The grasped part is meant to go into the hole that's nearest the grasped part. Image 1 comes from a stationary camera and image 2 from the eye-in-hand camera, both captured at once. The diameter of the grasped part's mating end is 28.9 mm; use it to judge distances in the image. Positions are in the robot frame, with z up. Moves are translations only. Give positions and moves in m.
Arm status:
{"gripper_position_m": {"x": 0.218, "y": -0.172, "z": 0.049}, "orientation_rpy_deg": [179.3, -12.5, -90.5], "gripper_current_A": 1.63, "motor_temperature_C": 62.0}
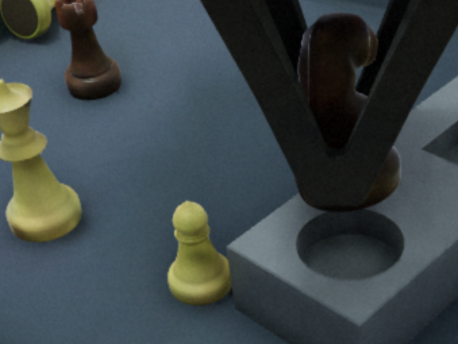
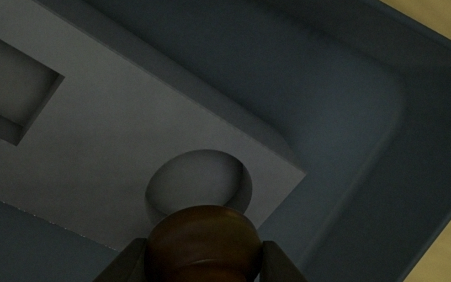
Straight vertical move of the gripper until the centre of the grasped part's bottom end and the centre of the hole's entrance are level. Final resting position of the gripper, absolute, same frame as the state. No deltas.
{"x": 0.218, "y": -0.172, "z": 0.030}
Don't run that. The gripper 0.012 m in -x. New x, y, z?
{"x": 0.206, "y": -0.172, "z": 0.049}
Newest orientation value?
[179.3, -12.5, -90.5]
